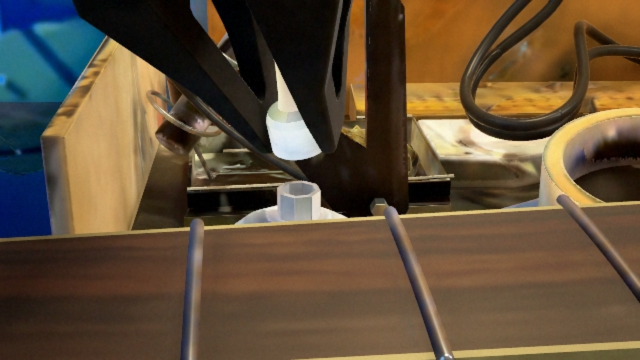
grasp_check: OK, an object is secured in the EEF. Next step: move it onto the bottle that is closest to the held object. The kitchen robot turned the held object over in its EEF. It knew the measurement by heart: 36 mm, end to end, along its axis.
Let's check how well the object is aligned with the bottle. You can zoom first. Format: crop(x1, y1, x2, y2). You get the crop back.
crop(210, 70, 380, 240)
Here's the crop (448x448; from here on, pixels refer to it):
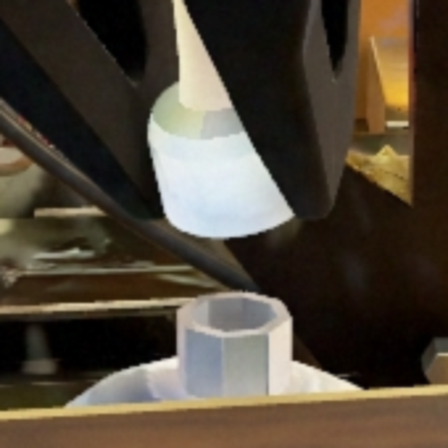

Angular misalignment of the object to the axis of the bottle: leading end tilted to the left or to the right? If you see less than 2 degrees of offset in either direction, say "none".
Right

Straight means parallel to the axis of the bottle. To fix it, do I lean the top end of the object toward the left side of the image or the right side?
Right side

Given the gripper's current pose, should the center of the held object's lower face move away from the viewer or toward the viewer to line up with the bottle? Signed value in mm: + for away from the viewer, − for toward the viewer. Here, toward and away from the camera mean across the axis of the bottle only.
-3

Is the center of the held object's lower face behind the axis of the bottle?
Yes

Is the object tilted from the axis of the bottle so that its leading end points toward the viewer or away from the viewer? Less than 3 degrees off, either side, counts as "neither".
Away

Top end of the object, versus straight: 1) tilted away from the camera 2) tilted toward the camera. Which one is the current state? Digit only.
2

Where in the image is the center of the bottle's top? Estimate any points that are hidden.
(234, 313)

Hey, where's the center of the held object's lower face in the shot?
(239, 194)

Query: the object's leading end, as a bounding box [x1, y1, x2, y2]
[163, 152, 315, 237]

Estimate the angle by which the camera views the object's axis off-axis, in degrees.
58 degrees

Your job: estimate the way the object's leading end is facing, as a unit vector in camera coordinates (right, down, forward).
[0.16, 0.81, 0.56]

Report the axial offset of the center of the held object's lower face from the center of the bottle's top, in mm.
13 mm

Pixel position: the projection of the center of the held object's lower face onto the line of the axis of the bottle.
(233, 203)

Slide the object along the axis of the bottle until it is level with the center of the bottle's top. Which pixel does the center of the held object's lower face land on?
(240, 303)
